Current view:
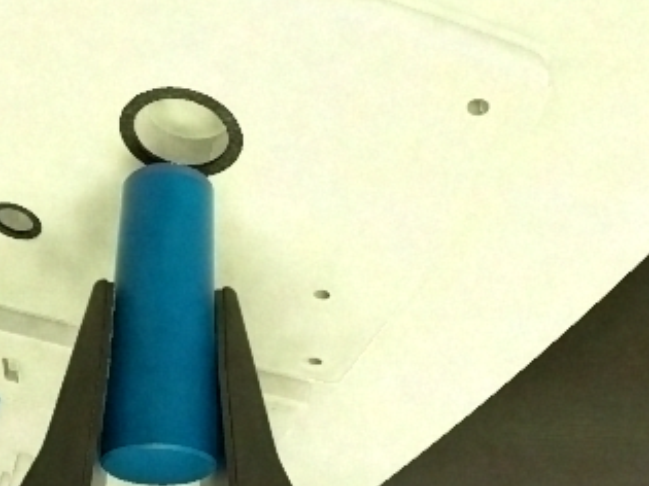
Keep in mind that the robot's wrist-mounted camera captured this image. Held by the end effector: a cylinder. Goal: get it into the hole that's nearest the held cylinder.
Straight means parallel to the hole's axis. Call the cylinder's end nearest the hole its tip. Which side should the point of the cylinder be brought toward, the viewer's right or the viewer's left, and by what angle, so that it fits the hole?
The viewer's right, 10°

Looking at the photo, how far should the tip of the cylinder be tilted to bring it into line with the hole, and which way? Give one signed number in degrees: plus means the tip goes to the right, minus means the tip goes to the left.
10°

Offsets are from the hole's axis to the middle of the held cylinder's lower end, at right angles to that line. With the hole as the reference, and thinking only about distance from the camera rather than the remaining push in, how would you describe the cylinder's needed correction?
Closer to the camera
